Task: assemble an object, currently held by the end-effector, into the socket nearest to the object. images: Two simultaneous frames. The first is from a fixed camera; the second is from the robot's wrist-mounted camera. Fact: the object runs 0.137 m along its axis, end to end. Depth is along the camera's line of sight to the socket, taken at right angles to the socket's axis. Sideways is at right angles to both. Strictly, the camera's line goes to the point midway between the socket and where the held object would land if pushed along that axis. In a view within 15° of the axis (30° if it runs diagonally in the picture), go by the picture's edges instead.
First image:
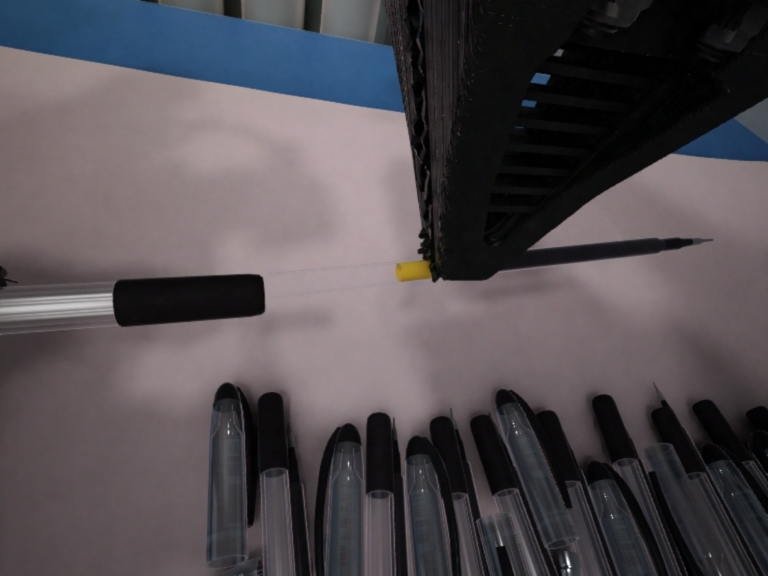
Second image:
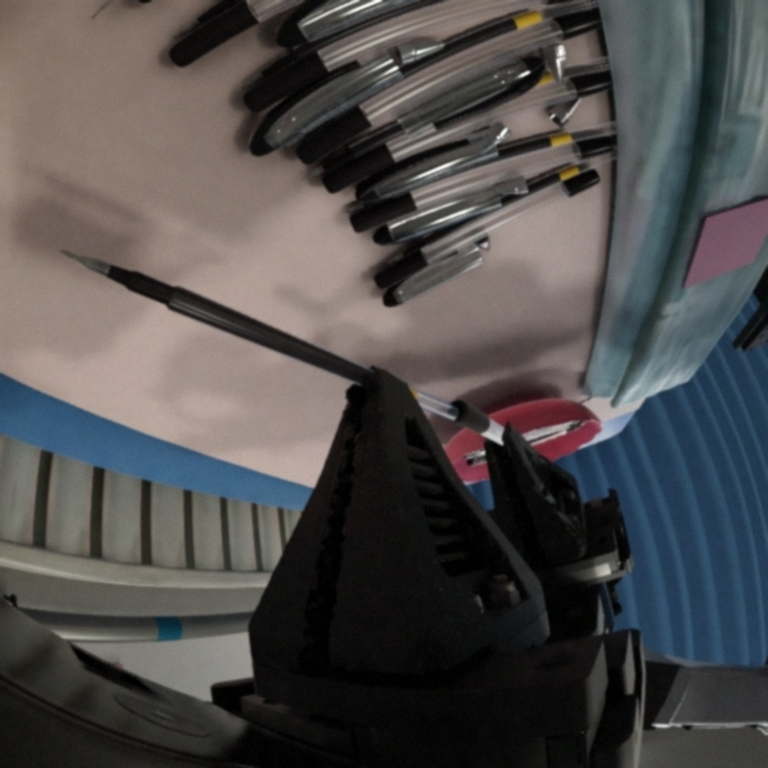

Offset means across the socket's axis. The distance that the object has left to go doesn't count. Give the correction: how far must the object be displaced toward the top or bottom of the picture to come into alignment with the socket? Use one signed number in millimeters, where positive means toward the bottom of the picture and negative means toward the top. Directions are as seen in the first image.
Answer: +1.9 mm
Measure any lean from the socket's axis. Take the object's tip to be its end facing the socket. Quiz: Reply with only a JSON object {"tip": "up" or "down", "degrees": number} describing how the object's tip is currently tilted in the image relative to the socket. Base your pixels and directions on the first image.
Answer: {"tip": "down", "degrees": 4}
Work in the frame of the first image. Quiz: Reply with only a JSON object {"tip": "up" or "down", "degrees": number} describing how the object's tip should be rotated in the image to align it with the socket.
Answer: {"tip": "up", "degrees": 4}
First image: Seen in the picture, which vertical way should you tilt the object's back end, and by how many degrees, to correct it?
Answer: Down, 4°
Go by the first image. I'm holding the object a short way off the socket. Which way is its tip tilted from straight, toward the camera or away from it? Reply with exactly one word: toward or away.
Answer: away
